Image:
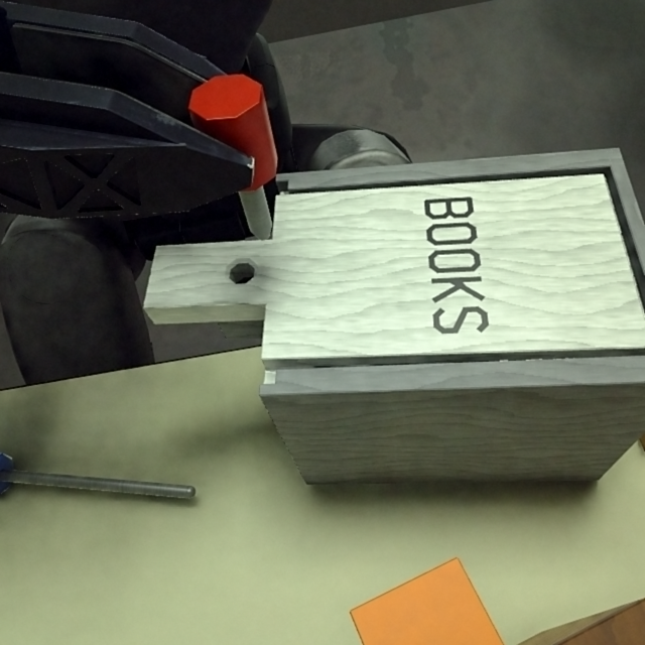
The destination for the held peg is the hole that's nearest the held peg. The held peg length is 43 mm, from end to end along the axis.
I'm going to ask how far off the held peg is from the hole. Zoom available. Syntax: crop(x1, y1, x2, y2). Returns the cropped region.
crop(210, 180, 350, 320)
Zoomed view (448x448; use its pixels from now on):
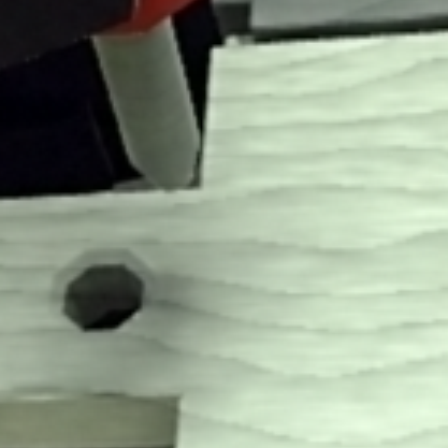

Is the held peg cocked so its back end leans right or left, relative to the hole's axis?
right
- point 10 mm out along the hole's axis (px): (72, 221)
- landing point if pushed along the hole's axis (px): (198, 256)
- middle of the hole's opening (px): (100, 290)
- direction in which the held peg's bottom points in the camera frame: [0.11, 0.56, 0.82]
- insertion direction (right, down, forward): [0.12, 0.51, 0.85]
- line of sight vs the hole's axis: 39 degrees
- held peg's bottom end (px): (173, 180)
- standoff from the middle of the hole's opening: 10.7 mm
